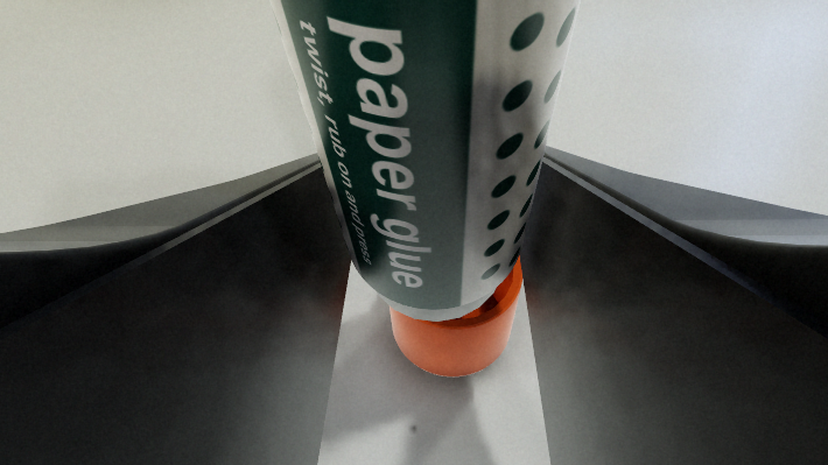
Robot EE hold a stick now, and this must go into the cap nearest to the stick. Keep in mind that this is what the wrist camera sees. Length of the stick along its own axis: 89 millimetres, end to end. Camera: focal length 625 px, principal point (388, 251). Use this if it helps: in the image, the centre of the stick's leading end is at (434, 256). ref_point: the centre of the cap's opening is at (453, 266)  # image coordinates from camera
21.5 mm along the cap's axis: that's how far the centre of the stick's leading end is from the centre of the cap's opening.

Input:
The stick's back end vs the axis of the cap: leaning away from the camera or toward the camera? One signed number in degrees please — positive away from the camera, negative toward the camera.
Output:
-8
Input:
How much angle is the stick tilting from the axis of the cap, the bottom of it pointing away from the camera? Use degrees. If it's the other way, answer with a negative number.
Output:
8
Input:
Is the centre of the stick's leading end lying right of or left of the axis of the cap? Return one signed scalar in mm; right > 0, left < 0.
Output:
-3.5
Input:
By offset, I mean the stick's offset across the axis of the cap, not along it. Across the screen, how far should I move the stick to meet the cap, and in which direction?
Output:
3.5 mm to the right
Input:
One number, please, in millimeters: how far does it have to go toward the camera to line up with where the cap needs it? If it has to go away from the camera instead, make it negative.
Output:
-11.8 mm
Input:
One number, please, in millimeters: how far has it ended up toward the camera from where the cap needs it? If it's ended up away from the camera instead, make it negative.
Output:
+11.8 mm
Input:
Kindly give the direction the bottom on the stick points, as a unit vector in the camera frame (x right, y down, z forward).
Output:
[0.08, 0.45, 0.89]
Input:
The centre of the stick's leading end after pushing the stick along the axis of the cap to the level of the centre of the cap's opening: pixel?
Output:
(434, 316)
